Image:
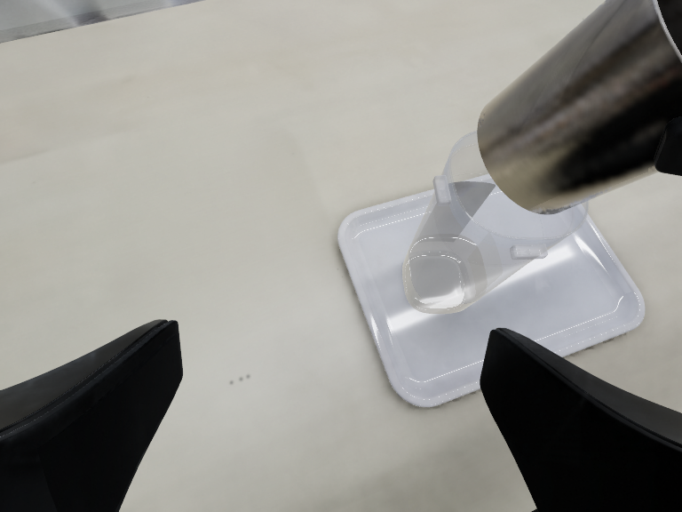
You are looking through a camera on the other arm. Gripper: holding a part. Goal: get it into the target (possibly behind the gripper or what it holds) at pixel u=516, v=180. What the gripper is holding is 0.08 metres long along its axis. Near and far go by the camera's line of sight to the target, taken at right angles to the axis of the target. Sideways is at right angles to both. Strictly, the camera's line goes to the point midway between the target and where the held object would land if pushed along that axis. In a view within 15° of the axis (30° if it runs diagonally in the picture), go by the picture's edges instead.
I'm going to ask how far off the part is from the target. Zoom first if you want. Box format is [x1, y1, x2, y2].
[282, 0, 682, 400]
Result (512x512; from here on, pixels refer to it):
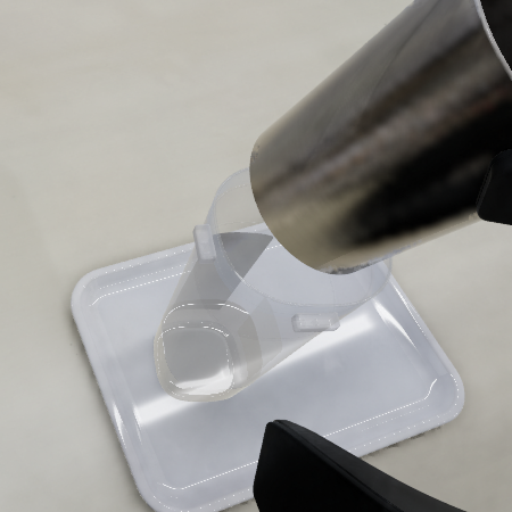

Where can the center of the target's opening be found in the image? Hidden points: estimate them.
[300, 231]

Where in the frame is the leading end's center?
[318, 195]

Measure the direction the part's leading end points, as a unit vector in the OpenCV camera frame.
[-0.35, 0.24, 0.90]

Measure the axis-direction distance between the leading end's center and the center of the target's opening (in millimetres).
19 mm

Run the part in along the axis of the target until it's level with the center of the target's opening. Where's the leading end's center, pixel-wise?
[297, 222]

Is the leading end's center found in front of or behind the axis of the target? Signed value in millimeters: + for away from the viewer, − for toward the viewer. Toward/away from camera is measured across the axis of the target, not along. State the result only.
4

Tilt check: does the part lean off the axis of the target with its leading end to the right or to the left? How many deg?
Left, 19 degrees

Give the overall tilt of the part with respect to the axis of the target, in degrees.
20 degrees

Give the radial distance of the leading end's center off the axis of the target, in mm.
5 mm
